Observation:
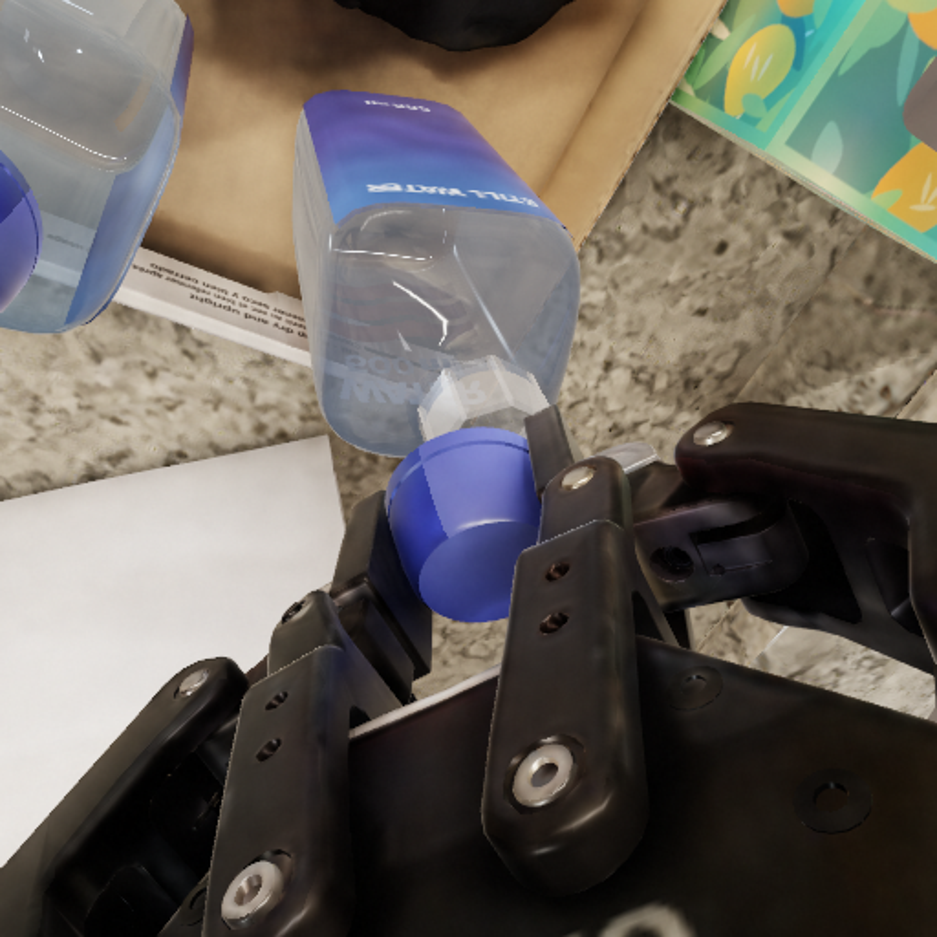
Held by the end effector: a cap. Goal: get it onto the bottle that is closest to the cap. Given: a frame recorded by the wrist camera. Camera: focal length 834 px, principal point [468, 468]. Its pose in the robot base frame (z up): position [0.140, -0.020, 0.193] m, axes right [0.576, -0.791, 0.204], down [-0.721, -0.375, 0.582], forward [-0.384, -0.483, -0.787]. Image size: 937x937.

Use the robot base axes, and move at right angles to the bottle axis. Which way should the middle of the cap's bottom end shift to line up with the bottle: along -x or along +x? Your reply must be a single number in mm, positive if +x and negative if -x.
+7.4

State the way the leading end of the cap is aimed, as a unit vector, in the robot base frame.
[0.07, 0.03, -1.00]

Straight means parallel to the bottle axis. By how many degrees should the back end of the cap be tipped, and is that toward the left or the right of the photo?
2°, toward the right.

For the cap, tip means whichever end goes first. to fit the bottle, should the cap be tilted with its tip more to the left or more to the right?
left

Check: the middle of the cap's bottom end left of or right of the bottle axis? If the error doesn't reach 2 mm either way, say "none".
left

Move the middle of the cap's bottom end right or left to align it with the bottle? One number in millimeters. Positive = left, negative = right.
-7.7

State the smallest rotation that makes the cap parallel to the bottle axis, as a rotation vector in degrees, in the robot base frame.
[-2, 4, 0]

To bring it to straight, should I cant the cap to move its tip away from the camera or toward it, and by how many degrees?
Tip away from the camera, 4°

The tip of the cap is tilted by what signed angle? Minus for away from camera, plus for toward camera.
+4°

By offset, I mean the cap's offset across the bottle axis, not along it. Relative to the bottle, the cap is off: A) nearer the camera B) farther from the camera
B

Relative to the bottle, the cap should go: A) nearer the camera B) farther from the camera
A

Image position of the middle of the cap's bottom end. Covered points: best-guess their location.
[468, 490]

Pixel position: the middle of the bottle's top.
[499, 458]

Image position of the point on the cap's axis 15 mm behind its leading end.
[483, 547]

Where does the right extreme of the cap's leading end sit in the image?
[547, 463]

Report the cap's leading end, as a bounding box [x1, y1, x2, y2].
[384, 424, 548, 549]

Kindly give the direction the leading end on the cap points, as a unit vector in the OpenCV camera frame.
[-0.19, -0.64, 0.74]

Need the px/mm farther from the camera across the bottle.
4.1

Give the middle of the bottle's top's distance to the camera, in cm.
15.9 cm

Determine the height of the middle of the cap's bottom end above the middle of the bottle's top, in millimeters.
3.3

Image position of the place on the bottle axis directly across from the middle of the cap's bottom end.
[503, 468]

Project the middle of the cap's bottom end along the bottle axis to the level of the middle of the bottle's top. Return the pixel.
[464, 480]
